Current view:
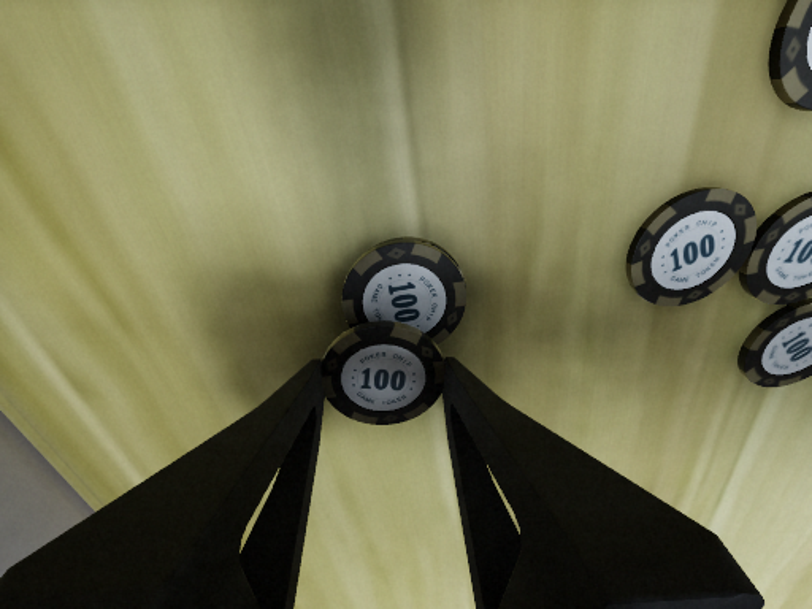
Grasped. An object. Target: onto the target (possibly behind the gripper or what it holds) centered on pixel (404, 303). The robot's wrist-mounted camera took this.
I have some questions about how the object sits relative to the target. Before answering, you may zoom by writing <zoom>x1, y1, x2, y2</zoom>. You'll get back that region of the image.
<zoom>180, 180, 510, 510</zoom>
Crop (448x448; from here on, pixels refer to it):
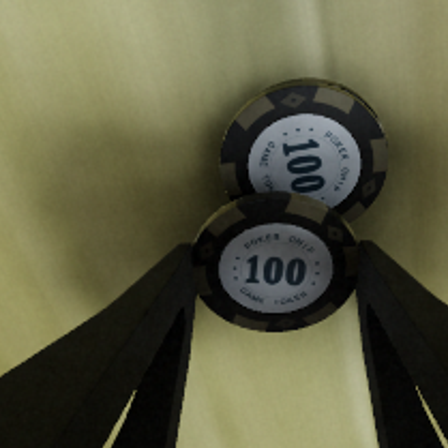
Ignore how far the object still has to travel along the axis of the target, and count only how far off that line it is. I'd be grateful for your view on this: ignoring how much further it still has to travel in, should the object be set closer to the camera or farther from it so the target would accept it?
closer
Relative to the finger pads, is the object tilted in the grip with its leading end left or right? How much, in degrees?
Hard to tell from this view: somewhere between 17 deg left and 20 deg right. A closer look or another angle would help.
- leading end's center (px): (276, 262)
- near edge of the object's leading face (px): (270, 190)
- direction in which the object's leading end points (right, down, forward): [-0.06, -0.47, 0.88]
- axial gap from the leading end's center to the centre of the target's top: 8.3 mm
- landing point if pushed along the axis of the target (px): (276, 241)
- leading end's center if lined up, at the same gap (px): (307, 184)
